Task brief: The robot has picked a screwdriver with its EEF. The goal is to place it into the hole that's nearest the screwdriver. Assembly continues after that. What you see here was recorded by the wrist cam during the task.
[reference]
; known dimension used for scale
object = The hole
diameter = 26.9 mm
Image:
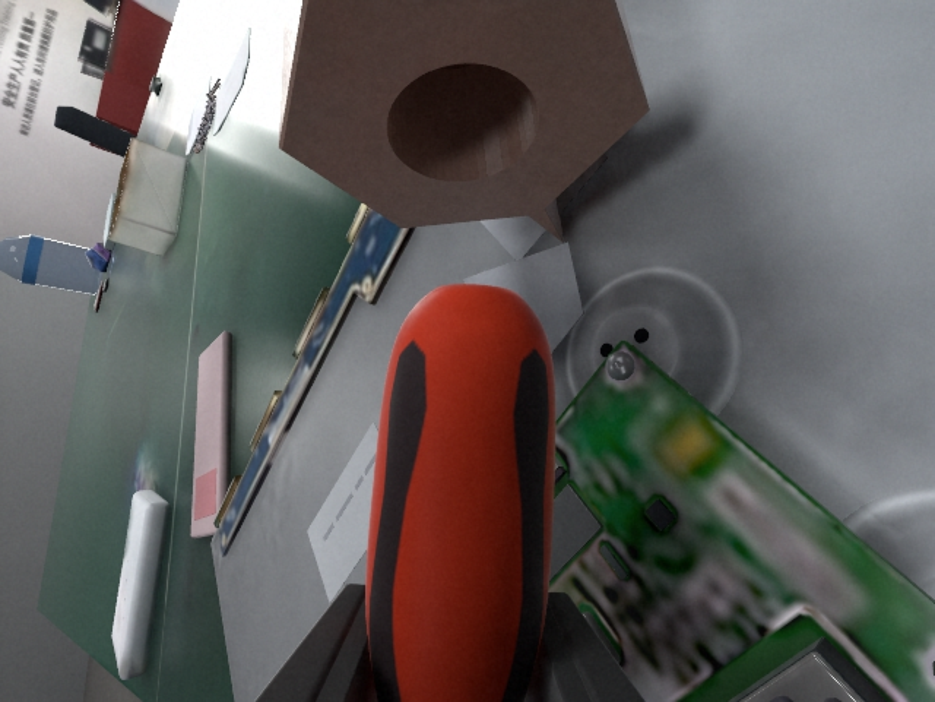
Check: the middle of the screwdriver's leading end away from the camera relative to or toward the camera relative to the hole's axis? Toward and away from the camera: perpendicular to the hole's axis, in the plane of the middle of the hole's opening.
Toward

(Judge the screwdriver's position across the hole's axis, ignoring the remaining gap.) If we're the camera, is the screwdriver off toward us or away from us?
toward us
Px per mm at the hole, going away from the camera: 4.3
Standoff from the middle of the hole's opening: 32 mm
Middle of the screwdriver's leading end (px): x=476, y=287
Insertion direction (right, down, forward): [-0.09, -0.95, 0.29]
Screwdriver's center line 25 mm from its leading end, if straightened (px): x=493, y=455
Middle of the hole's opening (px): x=463, y=131

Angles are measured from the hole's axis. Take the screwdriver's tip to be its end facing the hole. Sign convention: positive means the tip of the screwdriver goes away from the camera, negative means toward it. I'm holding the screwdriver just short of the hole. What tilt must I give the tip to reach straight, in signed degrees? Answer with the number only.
12

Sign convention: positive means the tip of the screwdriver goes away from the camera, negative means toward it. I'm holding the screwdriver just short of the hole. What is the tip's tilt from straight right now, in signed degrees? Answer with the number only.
-12
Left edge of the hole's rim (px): x=388, y=140
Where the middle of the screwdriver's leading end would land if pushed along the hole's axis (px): x=459, y=121

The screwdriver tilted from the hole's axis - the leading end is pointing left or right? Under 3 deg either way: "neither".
Right

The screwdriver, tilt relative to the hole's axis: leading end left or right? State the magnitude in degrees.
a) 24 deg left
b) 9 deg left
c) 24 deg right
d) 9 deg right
d
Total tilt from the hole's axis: 15 deg
